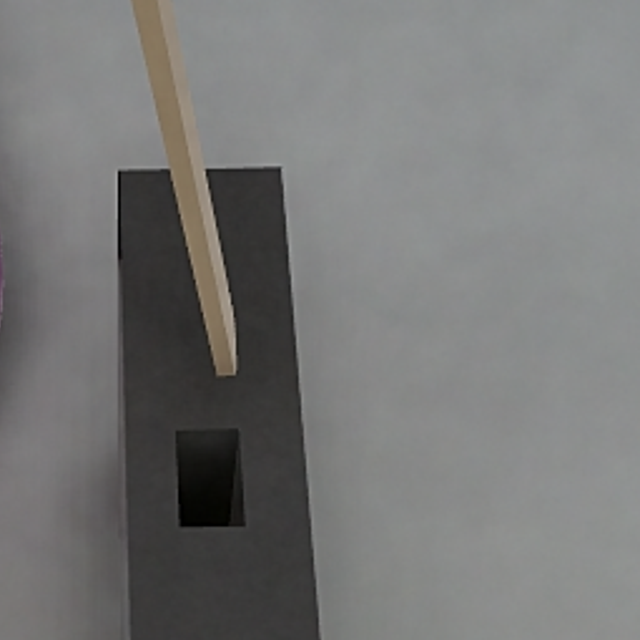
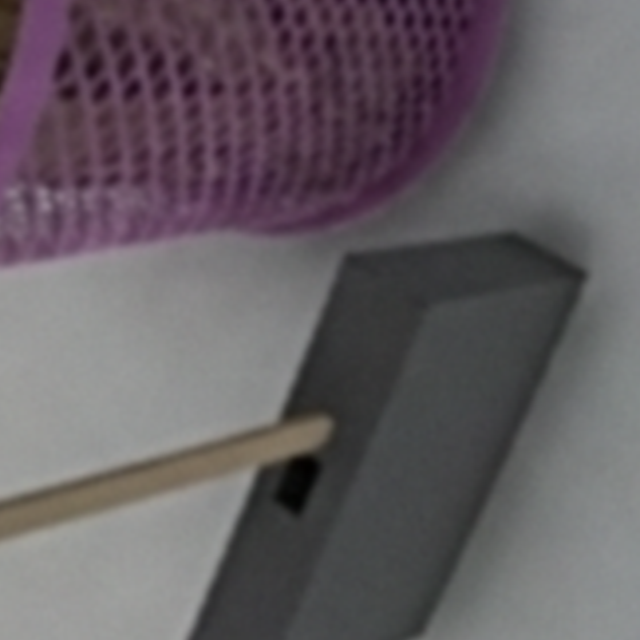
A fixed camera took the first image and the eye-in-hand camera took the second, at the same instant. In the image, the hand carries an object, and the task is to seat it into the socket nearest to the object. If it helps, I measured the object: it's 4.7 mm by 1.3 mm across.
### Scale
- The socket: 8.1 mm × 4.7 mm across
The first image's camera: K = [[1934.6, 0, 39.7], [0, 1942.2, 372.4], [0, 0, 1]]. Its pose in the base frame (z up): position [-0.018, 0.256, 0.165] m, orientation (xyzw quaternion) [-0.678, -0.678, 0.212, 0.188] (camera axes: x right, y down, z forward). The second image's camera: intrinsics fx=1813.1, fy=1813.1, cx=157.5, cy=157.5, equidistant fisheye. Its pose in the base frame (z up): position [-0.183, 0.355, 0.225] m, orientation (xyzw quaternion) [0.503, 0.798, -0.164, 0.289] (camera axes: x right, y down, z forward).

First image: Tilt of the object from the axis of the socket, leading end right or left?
Right
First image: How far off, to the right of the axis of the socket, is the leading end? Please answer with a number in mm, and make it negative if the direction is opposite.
+0.5
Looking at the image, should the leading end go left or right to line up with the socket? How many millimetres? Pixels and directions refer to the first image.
0.5 mm left
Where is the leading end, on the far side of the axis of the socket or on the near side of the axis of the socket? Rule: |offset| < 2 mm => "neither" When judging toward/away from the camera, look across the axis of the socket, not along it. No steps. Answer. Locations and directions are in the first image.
Far side
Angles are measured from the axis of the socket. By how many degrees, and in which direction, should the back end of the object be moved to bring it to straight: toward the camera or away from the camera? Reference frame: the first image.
10°, away from the camera
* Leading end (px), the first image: (227,354)
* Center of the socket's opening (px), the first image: (209,477)
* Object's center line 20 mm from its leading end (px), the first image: (200,228)
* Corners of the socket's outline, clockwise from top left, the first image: (175,430), (239,429), (245,526), (179,527)
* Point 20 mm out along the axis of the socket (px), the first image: (222,319)
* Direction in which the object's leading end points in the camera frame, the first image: [0.17, 0.39, 0.90]
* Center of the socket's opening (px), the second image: (297,482)
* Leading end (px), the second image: (326,426)
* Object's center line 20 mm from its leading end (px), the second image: (202,463)
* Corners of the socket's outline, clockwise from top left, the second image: (294,445), (323,464), (300,519), (272,499)
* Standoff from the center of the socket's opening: 1.8 mm
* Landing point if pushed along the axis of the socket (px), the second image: (334,424)
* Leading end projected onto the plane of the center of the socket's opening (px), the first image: (226,367)
